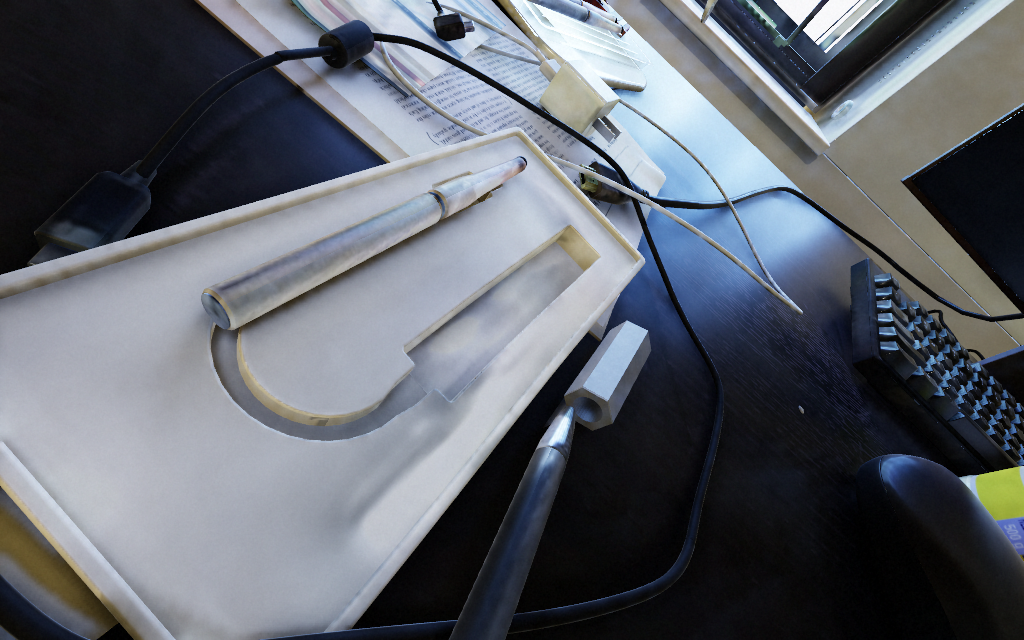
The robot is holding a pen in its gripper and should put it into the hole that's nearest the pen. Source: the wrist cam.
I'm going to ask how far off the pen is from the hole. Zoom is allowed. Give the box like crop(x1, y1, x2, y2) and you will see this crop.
crop(490, 370, 610, 490)
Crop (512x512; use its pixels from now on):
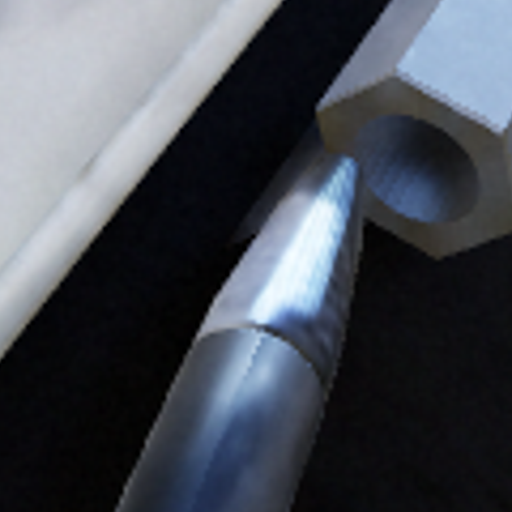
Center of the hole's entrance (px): (416, 169)
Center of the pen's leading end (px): (338, 176)
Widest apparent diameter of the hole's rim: 138 px
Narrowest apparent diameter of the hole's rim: 92 px
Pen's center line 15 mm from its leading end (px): (283, 313)
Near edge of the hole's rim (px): (442, 129)
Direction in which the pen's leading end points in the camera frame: [0.35, -0.43, 0.83]
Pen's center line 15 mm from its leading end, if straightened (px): (246, 314)
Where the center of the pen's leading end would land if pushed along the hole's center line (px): (363, 137)

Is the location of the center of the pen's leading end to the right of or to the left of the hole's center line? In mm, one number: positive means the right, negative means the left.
-4.4

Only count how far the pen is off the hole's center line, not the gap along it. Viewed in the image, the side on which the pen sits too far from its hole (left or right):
Left

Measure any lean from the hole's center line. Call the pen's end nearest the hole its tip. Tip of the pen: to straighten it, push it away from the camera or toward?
Toward

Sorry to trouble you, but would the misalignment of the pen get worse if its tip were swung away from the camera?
Yes

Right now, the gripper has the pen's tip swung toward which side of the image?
Left

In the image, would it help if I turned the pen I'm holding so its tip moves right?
Yes
